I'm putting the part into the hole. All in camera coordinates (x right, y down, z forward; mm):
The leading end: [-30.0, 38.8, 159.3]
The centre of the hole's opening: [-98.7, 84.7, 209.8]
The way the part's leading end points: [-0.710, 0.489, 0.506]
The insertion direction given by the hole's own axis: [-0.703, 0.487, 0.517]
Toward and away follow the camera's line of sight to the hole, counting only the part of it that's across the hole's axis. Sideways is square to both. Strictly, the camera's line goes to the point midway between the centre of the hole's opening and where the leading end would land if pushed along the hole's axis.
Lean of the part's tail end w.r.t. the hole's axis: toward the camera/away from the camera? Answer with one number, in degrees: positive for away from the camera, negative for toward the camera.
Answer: +1
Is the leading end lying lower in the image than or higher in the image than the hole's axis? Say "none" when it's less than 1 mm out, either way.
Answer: Lower
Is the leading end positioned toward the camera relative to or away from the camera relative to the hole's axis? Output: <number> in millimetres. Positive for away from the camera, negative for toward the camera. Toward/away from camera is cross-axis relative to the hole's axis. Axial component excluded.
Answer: -0.3
